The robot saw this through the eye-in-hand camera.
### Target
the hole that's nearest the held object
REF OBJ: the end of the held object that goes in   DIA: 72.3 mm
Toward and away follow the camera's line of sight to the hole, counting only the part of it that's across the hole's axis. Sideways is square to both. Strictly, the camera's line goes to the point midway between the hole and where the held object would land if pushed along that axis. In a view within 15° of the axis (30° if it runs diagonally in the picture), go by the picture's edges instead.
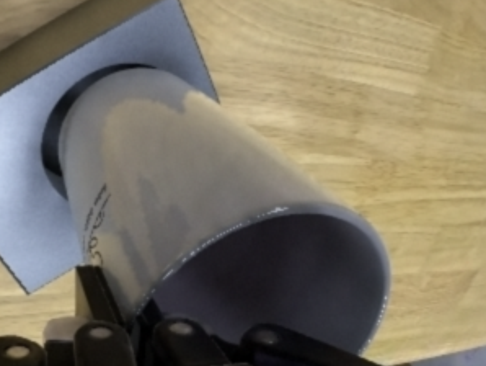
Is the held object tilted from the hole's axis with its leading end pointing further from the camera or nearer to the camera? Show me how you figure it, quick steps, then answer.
If it were straight, the held object would be seen about 35° from end-on
It's seen about 30° from end-on
Its tail end leans 35 - 30 = 5° nearer to the camera, so its leading end points further from the camera
So: further

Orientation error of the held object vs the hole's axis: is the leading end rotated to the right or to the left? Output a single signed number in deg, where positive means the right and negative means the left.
+3
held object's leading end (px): (135, 141)
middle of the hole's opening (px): (120, 141)
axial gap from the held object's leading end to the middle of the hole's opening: 6.9 mm
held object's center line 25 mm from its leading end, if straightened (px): (158, 168)
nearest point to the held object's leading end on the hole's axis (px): (126, 148)
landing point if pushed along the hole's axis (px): (129, 135)
